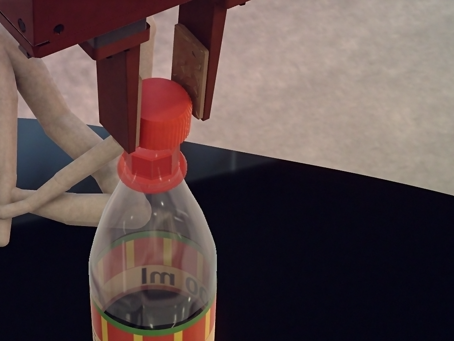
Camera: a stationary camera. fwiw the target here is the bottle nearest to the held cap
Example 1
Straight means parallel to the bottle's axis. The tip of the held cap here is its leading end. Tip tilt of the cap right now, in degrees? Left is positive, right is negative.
+3°
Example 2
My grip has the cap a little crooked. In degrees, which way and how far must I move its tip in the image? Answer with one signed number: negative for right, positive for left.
-3°
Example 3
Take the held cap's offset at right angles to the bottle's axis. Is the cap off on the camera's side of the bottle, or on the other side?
the camera's side
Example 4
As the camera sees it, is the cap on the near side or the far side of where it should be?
the near side
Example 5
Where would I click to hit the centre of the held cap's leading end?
(155, 125)
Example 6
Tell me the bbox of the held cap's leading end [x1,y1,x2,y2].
[121, 101, 190, 150]
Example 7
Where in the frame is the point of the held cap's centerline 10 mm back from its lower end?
(156, 109)
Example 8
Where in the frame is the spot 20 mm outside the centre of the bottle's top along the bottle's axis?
(151, 108)
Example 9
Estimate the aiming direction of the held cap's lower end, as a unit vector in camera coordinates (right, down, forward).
[-0.08, 0.68, 0.73]
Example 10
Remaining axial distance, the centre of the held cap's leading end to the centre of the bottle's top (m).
0.0120 m
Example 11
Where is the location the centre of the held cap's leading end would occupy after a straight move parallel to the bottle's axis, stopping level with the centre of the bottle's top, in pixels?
(156, 144)
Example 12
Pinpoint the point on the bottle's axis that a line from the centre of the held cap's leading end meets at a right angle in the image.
(151, 121)
